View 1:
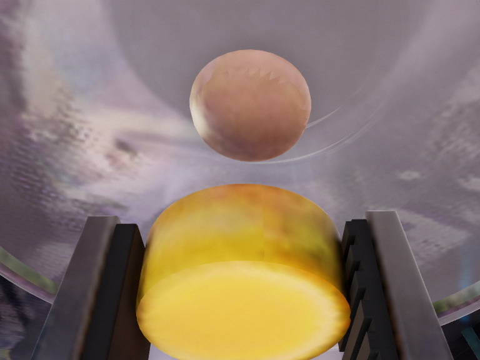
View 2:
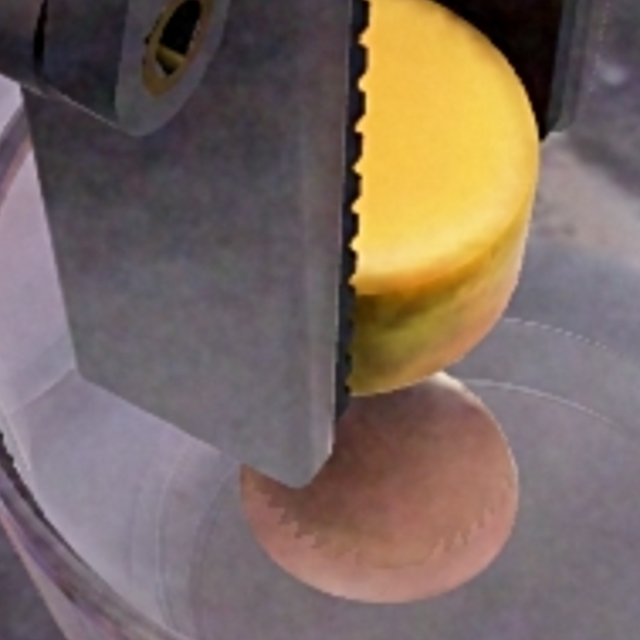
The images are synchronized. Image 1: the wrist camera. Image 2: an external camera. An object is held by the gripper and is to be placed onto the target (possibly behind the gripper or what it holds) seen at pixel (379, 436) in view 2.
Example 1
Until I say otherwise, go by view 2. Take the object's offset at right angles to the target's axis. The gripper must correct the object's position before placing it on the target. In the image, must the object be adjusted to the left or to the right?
To the right

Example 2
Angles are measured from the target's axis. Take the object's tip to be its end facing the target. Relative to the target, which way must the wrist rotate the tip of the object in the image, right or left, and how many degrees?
Right, 5.0 degrees

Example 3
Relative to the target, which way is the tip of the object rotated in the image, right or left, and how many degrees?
Left, 5.0 degrees

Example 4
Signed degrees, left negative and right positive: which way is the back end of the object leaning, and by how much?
+5.0°

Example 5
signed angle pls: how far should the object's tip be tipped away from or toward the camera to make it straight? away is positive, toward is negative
-3.6°

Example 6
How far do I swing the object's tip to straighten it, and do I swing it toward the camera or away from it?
3.6°, toward the camera

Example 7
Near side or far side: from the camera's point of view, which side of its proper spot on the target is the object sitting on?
Far side

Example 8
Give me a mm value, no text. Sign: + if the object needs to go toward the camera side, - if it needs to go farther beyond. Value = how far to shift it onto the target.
3.5
